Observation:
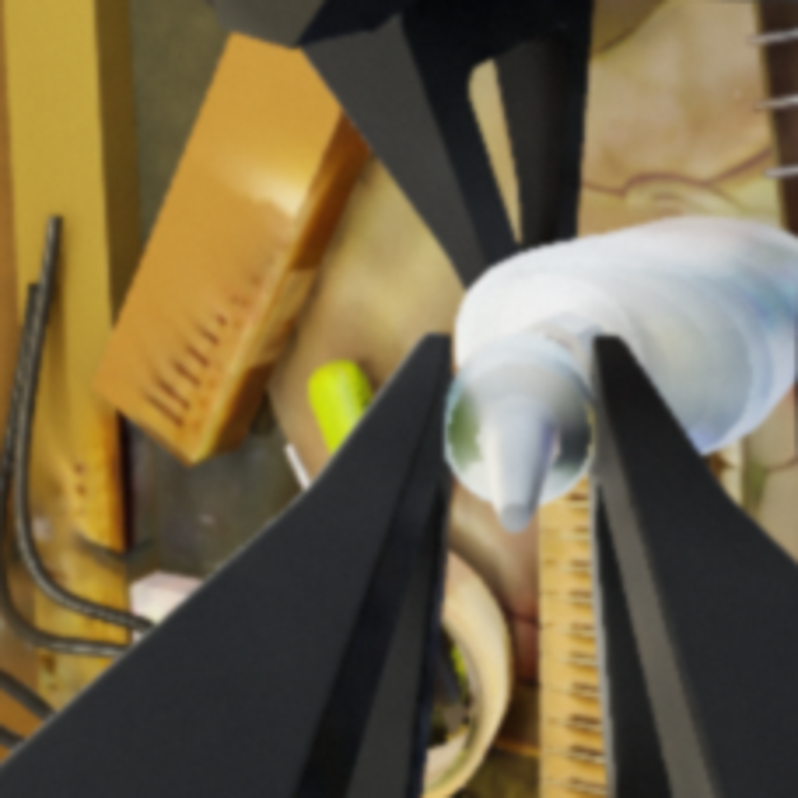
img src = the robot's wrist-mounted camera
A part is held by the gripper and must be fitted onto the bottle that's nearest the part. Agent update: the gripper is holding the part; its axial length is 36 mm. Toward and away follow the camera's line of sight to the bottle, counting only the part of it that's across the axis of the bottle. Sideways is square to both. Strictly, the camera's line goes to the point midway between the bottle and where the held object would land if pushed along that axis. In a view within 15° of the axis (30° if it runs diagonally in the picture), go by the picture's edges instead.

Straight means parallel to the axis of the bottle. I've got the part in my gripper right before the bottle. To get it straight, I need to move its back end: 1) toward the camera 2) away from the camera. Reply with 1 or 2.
2

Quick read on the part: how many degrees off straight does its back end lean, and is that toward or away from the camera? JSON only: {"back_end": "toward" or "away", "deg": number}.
{"back_end": "toward", "deg": 22}

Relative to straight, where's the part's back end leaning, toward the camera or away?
It's leaning toward the camera.

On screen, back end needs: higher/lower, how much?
Higher, 12°

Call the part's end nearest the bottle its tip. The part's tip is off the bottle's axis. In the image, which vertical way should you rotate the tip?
Down

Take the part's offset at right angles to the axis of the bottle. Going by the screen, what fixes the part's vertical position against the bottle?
Bring it higher

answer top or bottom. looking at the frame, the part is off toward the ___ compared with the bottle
bottom

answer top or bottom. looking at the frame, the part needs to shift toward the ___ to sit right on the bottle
top

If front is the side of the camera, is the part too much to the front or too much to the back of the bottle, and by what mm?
Too much to the back, 1.5 mm.

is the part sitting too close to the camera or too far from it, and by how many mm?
too far from the camera, 1.5 mm

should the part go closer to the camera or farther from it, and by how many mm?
closer to the camera, 1.5 mm
